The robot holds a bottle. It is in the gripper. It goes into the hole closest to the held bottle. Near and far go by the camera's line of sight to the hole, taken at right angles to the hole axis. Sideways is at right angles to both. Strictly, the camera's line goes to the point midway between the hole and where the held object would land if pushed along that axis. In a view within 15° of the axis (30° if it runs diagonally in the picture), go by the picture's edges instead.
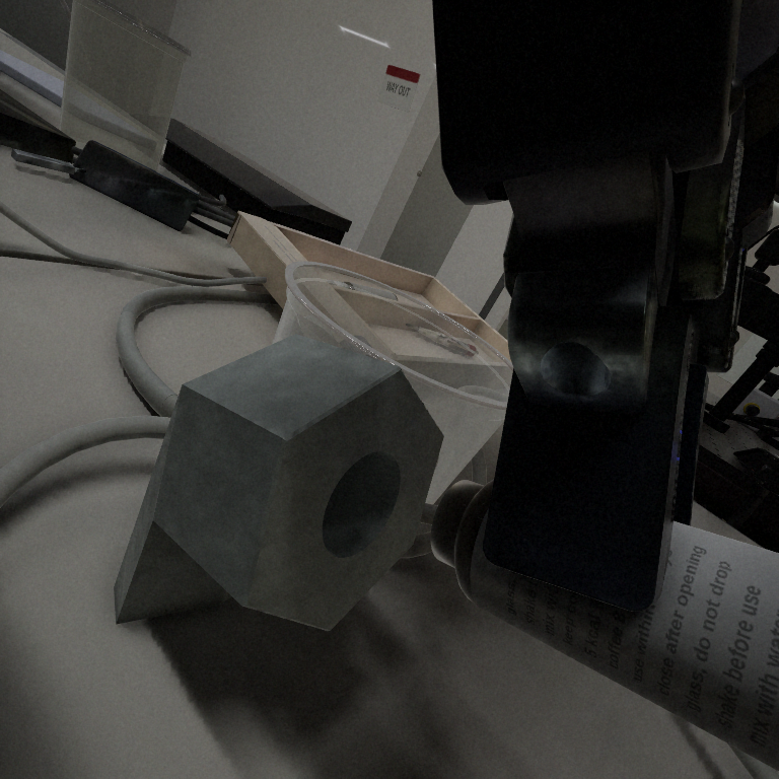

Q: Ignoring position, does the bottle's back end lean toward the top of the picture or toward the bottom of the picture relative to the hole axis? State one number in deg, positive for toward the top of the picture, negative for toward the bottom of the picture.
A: 4
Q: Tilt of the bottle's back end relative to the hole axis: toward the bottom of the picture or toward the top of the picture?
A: up
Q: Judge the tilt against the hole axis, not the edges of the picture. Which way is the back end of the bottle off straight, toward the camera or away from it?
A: Toward the camera, by 7°.
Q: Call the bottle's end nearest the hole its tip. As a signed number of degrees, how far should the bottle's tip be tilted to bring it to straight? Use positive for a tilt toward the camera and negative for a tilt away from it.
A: +7°
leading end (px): [456, 520]
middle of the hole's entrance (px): [364, 504]
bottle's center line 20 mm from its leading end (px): [558, 562]
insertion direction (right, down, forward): [-0.76, -0.27, 0.59]
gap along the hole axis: 21.3 mm
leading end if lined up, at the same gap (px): [445, 551]
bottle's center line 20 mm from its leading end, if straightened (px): [558, 573]
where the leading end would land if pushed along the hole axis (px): [373, 477]
